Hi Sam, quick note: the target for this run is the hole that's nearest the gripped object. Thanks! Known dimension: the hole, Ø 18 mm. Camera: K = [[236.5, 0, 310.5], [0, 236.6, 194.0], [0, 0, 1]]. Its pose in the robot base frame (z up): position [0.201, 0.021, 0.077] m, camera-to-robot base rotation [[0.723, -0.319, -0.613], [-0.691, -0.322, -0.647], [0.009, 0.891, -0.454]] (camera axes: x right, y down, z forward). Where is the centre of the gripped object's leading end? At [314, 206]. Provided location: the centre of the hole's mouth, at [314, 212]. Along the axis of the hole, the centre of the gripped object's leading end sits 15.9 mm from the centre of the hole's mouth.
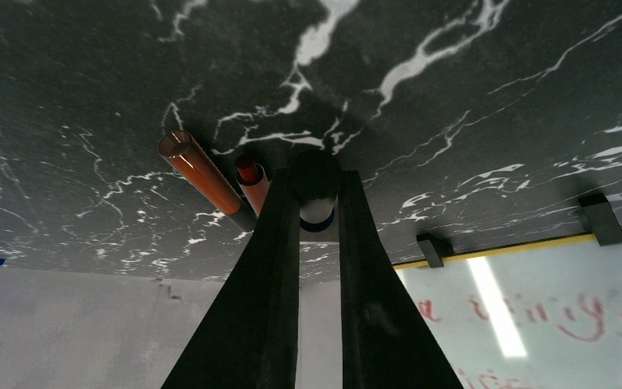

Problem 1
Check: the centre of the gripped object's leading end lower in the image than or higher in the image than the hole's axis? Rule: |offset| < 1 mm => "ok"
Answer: ok
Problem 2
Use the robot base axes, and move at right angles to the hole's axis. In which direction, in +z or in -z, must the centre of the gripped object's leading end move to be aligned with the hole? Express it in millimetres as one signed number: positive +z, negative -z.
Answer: -0.1
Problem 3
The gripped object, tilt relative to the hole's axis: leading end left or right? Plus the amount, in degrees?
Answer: right, 1 degree
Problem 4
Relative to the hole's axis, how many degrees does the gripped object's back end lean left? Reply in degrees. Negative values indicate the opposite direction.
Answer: 1
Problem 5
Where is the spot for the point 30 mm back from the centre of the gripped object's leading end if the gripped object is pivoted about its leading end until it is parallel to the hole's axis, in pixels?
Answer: [316, 188]
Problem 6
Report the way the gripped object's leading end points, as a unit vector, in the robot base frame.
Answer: [-0.67, -0.72, -0.18]
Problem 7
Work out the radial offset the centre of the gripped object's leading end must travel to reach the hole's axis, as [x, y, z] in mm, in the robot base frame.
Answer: [0.1, -0.1, -0.1]
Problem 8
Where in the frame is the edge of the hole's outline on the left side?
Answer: [296, 212]
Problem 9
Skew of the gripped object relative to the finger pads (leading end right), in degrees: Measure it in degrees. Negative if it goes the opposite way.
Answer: -2
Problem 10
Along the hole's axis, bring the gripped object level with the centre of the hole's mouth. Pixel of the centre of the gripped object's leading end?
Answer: [314, 212]
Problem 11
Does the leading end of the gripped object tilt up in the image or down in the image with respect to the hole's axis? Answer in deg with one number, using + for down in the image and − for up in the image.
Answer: 3
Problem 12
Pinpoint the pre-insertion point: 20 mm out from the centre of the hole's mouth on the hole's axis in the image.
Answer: [314, 204]
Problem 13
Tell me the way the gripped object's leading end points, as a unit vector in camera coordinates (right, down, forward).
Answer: [0.01, 0.29, 0.96]
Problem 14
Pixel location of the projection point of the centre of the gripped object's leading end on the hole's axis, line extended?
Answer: [314, 206]
